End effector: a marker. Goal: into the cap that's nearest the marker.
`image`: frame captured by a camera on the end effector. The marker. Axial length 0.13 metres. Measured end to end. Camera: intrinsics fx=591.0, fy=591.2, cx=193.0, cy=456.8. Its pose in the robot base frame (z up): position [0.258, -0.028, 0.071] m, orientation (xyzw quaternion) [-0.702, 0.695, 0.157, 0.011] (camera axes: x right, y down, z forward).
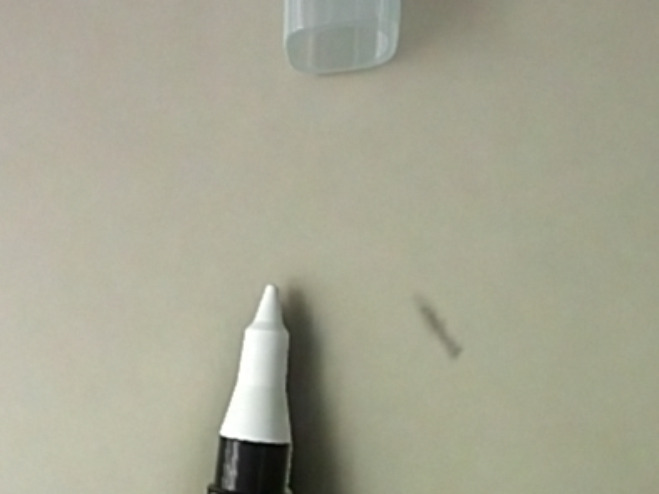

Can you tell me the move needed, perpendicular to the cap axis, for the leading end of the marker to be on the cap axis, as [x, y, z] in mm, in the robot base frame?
[0.0, -6.6, 3.5]
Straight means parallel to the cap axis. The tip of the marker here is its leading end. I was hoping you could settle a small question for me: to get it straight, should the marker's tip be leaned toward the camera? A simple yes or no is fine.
Yes
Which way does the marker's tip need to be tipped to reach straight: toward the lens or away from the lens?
Toward the lens, by 5°.
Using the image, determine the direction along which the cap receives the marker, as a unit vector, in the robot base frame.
[1.00, 0.00, 0.01]
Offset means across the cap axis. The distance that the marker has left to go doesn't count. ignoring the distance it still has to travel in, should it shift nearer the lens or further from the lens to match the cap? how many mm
nearer the lens, 3.9 mm
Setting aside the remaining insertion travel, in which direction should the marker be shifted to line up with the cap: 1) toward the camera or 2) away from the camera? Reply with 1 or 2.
1
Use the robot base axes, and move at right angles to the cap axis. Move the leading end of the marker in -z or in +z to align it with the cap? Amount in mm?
+z, 3.5 mm
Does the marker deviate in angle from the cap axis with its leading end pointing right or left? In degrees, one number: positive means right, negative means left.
+6
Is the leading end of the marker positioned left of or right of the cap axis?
left
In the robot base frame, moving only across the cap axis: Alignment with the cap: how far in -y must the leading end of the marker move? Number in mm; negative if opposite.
+6.6
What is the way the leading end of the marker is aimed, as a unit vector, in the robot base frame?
[0.99, -0.09, -0.09]
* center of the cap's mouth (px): (340, 49)
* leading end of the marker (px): (272, 282)
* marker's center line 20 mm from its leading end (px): (252, 459)
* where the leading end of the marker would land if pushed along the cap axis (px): (275, 72)
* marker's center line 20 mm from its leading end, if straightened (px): (270, 458)
